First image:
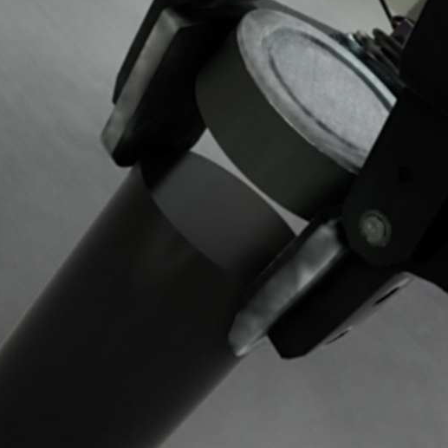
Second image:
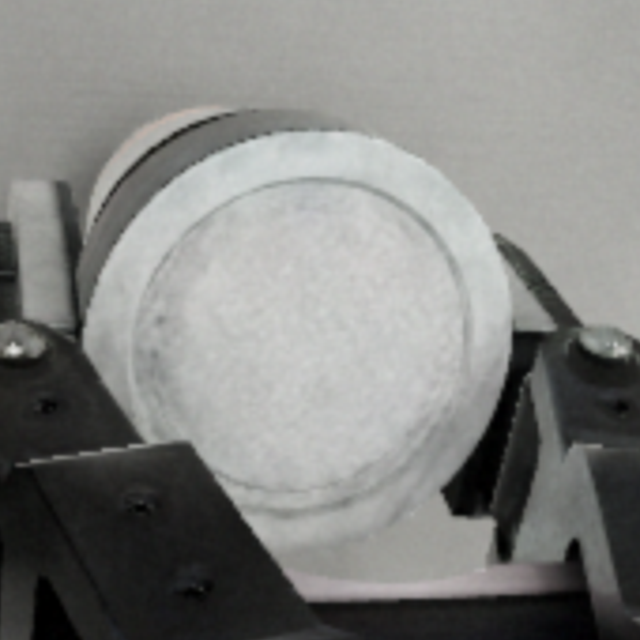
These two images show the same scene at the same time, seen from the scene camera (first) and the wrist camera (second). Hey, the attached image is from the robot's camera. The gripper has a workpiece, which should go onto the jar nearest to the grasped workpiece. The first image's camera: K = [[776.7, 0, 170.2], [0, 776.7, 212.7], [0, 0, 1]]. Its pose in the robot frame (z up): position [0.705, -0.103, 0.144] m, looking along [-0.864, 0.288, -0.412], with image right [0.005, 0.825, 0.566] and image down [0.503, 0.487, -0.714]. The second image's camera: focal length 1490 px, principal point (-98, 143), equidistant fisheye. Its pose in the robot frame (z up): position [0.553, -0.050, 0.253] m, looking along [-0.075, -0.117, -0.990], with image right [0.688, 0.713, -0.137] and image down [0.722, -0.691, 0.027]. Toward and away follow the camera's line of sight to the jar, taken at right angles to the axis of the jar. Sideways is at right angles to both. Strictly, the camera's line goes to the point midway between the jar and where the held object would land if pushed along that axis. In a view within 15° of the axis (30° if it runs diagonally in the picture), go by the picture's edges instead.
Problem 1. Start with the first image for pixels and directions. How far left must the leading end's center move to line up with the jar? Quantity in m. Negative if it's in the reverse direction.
-0.0004
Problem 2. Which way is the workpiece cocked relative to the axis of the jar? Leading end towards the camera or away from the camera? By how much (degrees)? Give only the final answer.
away, 10°
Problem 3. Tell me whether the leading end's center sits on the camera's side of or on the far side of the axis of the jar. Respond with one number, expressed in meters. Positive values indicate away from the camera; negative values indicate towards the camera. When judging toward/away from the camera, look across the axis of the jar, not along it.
0.0005
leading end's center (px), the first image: (289, 141)
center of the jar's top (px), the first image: (230, 215)
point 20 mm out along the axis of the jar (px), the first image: (297, 135)
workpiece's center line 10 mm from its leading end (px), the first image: (326, 102)
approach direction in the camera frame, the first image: [-0.57, 0.71, 0.41]
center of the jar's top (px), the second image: (260, 293)
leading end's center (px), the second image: (274, 313)
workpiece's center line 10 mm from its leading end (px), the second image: (298, 344)
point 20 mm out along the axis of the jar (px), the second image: (281, 320)
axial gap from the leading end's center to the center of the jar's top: 0.0179 m
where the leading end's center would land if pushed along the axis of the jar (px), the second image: (256, 290)
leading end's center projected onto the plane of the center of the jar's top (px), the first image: (229, 213)
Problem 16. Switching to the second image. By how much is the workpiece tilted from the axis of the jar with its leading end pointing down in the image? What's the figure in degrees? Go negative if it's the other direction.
-8
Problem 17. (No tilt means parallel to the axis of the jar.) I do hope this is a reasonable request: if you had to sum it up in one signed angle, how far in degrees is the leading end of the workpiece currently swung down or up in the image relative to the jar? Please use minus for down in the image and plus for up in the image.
+8°
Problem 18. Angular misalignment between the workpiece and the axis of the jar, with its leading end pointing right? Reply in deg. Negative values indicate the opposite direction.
-7
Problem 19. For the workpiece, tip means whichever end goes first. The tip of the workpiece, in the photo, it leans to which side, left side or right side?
left
